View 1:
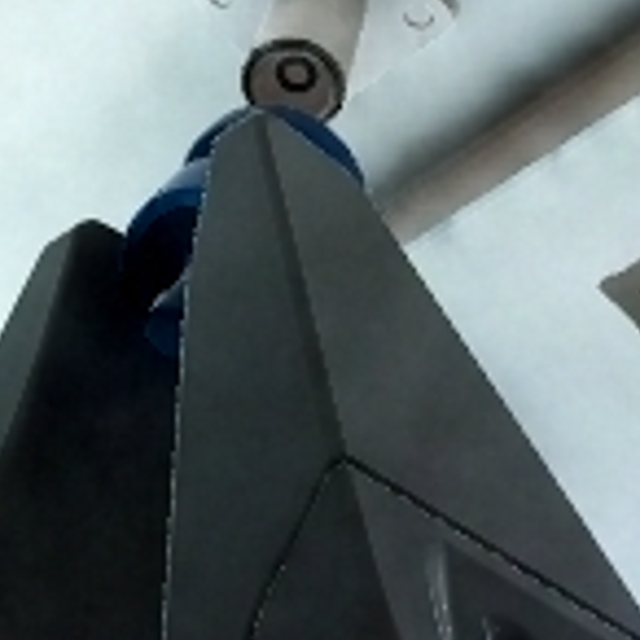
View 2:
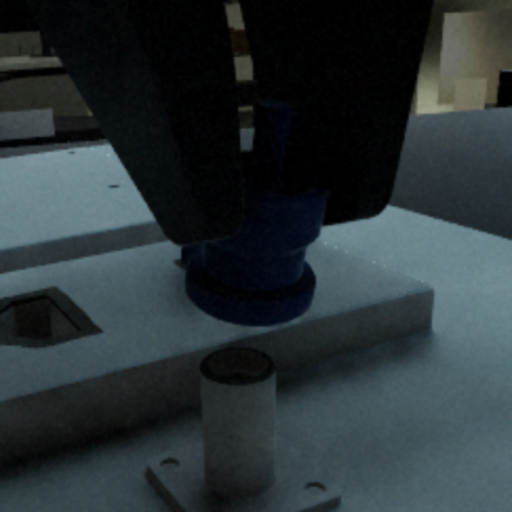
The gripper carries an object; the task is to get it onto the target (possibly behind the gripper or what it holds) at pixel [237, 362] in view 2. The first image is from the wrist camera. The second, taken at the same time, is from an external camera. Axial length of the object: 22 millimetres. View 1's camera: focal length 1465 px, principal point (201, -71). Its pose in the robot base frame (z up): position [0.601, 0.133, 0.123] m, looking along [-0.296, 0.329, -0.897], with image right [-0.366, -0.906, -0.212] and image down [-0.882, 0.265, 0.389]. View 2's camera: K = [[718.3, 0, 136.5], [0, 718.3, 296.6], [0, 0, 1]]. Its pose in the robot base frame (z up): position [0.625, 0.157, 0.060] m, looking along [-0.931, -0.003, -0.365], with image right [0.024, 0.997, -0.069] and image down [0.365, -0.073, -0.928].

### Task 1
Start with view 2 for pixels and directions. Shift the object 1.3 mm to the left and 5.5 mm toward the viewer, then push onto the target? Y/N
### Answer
No. Tilt the object's back end 7° to the left and 9° away from the viewer, pivoting on its leading end. Then make that move, and guide it straight on.
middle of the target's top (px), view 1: (292, 88)
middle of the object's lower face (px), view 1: (277, 190)
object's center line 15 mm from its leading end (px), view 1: (207, 282)
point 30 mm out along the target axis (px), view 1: (214, 328)
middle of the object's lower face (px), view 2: (247, 293)
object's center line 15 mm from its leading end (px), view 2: (265, 170)
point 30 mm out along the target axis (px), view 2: (231, 82)
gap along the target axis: 6.0 mm
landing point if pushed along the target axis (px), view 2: (248, 341)
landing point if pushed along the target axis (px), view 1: (290, 149)
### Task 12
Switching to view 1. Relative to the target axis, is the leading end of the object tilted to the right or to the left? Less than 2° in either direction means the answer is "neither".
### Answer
right
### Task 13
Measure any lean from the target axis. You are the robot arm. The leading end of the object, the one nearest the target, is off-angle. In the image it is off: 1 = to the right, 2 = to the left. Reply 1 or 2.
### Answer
1
